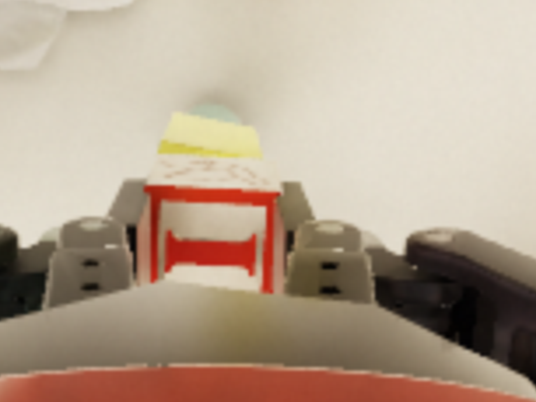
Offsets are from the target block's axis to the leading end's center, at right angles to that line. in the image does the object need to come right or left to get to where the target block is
left
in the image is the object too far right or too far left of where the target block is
too far right
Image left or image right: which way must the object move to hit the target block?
Image left
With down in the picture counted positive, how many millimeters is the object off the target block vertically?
-1.7 mm
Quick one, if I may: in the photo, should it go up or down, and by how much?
Down, 1.7 mm
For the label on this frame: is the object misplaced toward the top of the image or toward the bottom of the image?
Top
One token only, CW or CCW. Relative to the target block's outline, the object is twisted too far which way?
CCW
